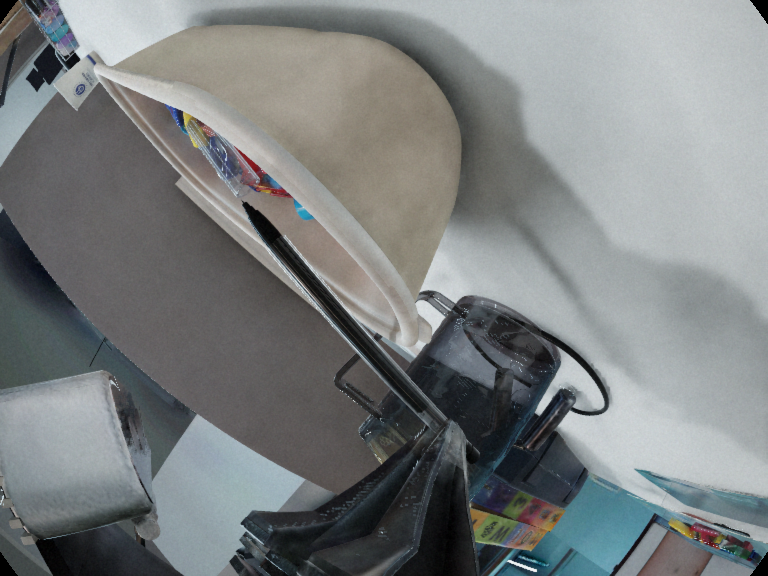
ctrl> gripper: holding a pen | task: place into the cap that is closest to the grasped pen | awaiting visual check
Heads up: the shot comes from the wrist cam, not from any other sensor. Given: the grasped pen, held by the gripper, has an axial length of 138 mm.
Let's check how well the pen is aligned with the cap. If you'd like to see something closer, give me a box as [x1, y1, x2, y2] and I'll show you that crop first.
[190, 160, 310, 280]
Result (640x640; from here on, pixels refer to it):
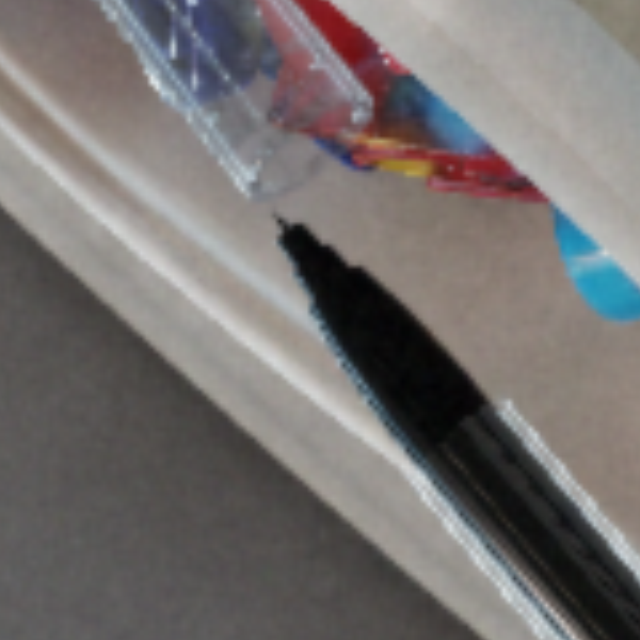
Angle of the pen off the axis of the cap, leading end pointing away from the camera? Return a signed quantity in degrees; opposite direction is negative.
0
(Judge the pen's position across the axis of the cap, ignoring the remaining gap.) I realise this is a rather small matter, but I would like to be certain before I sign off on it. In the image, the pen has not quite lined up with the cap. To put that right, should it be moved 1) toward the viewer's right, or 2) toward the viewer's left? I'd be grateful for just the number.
1
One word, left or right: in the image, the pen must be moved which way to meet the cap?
right
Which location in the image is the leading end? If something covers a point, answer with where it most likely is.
[272, 211]
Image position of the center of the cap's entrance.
[311, 149]
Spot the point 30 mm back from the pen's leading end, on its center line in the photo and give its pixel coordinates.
[561, 562]
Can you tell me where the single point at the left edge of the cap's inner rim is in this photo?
[261, 190]
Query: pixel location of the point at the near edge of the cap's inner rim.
[298, 131]
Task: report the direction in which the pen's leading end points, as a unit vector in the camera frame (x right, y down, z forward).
[-0.63, -0.75, -0.17]
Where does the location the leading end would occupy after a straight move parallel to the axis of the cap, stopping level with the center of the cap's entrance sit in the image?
[258, 193]
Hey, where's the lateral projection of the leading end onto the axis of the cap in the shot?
[325, 167]
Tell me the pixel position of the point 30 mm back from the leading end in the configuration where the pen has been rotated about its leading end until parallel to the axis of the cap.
[557, 565]
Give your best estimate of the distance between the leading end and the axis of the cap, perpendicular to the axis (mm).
4.4 mm
